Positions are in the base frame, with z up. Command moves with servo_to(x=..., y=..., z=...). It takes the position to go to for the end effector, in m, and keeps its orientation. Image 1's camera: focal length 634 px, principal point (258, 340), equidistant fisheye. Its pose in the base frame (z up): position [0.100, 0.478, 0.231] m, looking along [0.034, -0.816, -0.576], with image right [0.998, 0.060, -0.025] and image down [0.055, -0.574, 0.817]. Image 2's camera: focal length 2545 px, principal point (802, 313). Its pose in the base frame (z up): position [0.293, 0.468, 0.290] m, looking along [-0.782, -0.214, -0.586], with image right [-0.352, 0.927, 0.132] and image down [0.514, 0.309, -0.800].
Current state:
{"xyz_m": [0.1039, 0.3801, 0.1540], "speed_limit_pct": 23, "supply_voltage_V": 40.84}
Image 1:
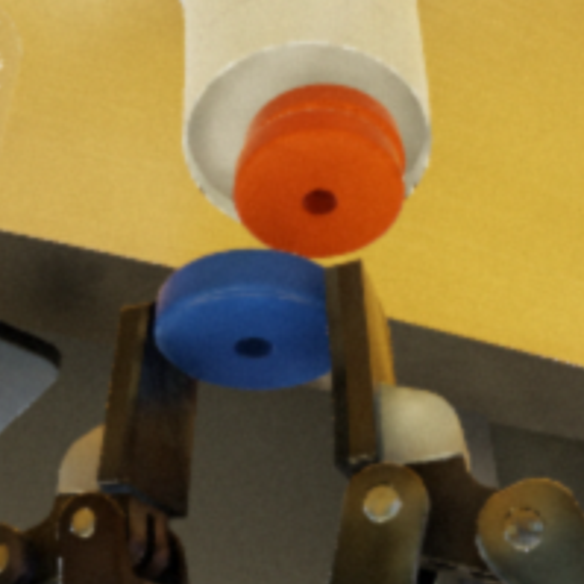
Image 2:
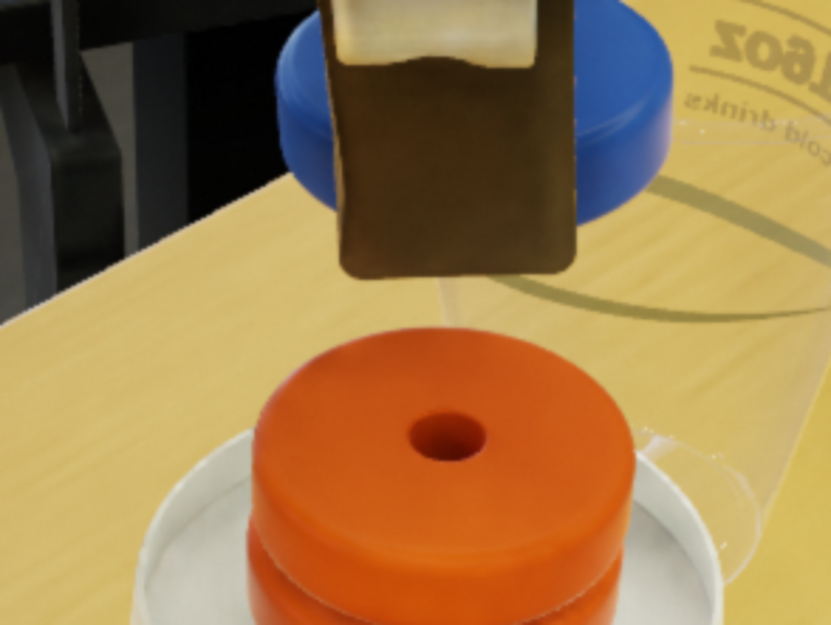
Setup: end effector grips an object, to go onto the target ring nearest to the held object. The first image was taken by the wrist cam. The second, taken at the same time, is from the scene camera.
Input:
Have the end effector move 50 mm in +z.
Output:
servo_to(x=0.1039, y=0.3801, z=0.2040)
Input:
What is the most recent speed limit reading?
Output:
23%
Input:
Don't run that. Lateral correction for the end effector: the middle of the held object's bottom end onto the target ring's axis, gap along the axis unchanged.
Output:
servo_to(x=0.1169, y=0.3848, z=0.1540)
